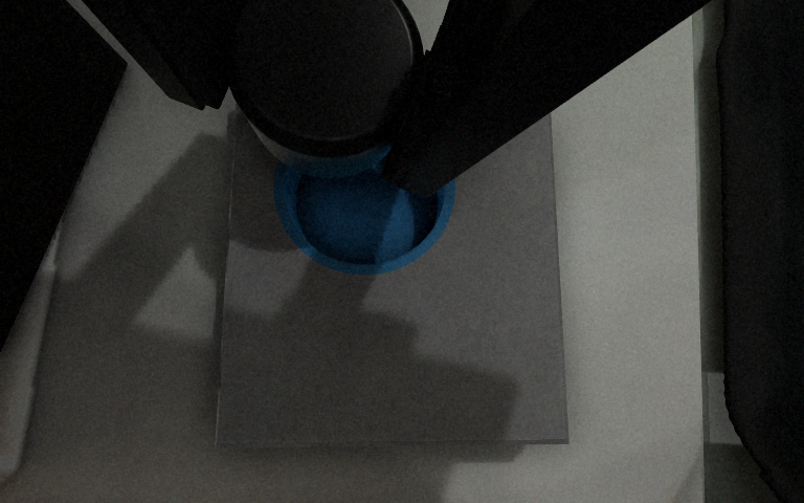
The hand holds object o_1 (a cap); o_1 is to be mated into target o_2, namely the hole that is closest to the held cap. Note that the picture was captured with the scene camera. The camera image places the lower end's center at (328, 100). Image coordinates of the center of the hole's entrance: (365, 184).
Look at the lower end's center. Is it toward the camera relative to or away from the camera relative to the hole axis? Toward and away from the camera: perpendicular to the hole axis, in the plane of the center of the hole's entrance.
away

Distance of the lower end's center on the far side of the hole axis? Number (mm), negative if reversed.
18

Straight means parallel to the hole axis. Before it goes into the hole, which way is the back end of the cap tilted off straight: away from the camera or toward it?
The back end is tilted 10° toward the camera.

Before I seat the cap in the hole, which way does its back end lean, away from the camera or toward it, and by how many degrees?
Toward the camera, by 10 degrees.

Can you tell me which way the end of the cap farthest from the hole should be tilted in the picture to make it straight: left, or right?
Left

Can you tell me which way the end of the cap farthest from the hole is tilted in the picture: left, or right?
Right

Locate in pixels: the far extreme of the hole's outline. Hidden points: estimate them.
(350, 110)

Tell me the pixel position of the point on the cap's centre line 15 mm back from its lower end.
(327, 72)

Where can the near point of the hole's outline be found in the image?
(381, 263)

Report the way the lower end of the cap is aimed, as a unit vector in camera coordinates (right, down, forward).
[-0.15, 0.01, 0.99]

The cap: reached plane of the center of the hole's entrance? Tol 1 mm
no

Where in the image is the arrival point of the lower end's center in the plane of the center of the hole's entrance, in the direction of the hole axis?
(332, 115)

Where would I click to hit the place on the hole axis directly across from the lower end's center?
(364, 174)

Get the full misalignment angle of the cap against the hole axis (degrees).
10
